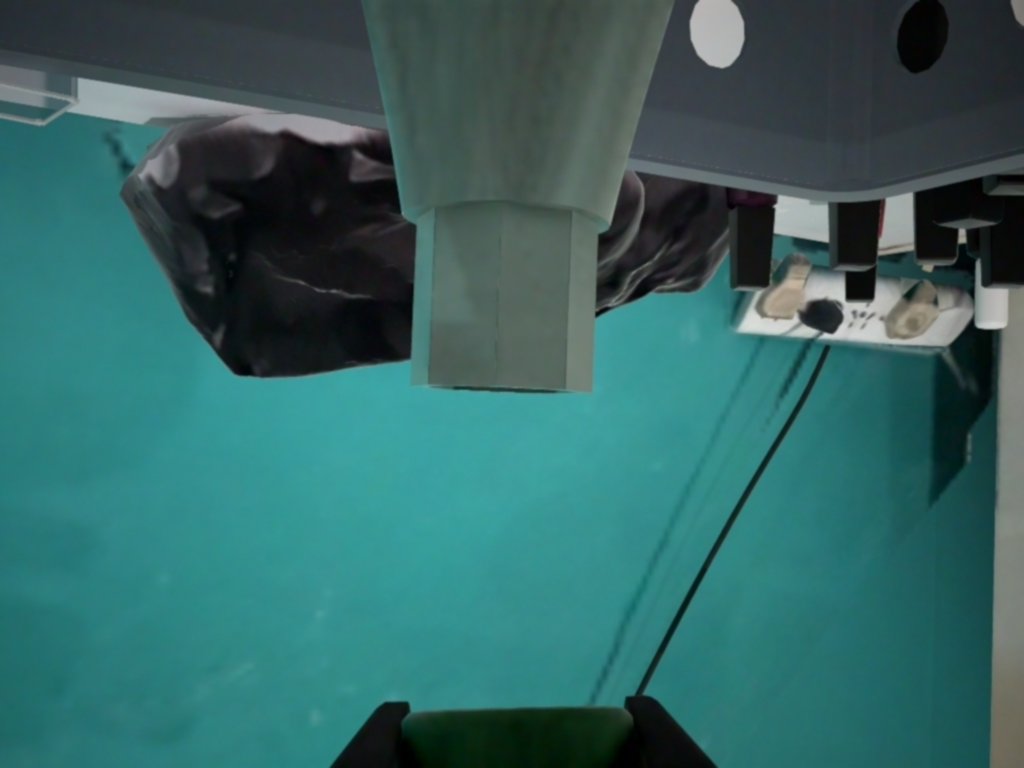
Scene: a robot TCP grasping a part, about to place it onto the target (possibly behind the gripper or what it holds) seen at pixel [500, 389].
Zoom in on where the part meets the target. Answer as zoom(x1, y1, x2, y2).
zoom(260, 188, 840, 768)
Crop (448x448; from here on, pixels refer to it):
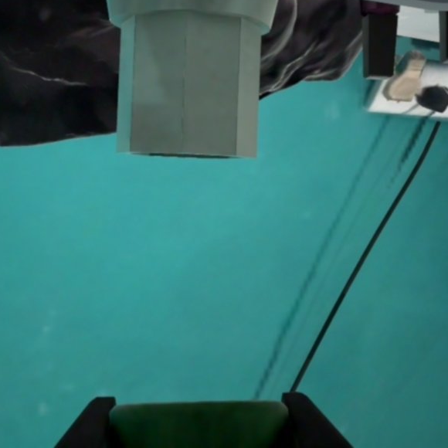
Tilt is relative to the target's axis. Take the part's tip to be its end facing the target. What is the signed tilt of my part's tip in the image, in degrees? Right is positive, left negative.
-3.4°
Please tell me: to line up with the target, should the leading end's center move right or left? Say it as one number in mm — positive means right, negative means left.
-2.8
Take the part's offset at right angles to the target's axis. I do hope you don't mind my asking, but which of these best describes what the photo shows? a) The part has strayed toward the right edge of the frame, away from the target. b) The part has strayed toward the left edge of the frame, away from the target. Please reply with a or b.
a
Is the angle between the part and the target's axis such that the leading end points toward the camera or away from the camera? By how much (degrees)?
15.2 deg away
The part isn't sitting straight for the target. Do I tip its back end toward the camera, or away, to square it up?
Away
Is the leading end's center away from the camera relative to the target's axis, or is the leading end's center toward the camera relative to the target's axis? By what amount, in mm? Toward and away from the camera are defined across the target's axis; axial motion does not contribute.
Can't tell exactly from this view: probably between 8.0 mm toward and 6.0 mm away. I'd look again from closer, or from another side.
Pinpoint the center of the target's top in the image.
x=186, y=155
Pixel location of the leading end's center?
x=198, y=402
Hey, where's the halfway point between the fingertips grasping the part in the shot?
x=198, y=430
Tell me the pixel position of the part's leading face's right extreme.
x=287, y=400
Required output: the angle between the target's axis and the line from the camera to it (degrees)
88.0
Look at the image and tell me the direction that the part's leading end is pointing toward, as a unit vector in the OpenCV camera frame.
[-0.02, -0.95, 0.30]
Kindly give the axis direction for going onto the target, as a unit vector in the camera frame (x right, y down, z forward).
[0.04, -1.00, 0.04]
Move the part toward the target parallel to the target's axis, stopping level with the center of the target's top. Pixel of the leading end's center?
x=207, y=156
